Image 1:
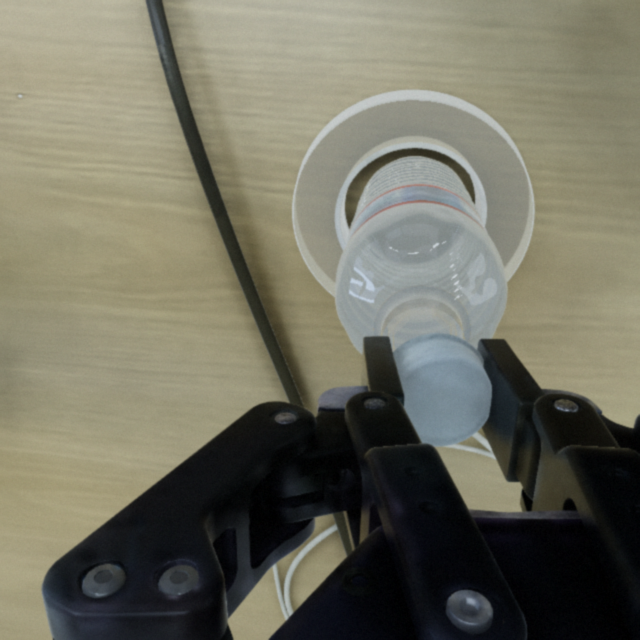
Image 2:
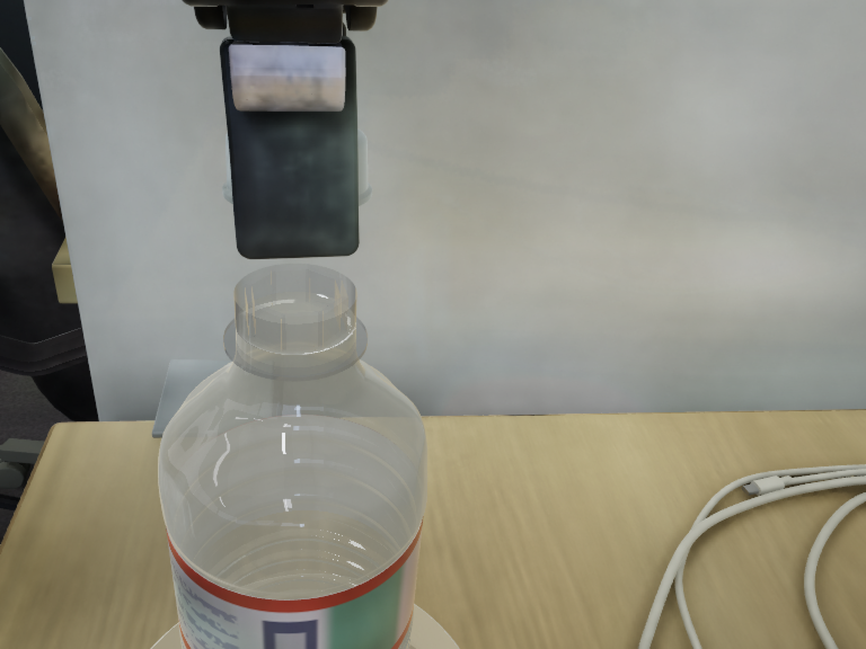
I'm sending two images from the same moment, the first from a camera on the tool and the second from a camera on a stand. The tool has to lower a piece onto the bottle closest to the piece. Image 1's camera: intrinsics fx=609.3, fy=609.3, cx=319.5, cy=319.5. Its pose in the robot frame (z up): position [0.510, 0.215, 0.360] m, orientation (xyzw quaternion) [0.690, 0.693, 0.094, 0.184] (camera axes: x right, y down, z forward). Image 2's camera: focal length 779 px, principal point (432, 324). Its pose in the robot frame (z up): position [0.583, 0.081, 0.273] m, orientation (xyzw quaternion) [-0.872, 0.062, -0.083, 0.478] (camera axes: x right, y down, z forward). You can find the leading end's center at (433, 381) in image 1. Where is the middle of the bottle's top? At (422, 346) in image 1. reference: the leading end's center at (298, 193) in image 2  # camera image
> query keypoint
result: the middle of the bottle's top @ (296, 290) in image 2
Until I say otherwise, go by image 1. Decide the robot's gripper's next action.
Tilt the piece's tail end 7 degrees to the left, pivoting on its leading end. Move the piece 2.2 mm to the left. Then guide it straight on.

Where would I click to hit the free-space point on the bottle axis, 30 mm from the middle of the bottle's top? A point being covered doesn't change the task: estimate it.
(426, 396)

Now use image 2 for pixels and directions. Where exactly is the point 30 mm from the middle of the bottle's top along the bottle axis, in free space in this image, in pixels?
(294, 151)

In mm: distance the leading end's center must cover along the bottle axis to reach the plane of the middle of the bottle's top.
20.6 mm

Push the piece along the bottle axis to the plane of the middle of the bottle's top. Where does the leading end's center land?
(299, 284)

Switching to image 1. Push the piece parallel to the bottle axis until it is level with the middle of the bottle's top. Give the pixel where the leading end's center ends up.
(430, 349)

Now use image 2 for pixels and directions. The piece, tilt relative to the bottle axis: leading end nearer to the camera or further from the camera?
Nearer

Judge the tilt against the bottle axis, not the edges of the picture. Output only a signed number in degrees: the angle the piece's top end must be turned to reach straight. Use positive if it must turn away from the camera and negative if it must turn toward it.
-7

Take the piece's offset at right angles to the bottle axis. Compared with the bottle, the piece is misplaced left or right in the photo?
Right
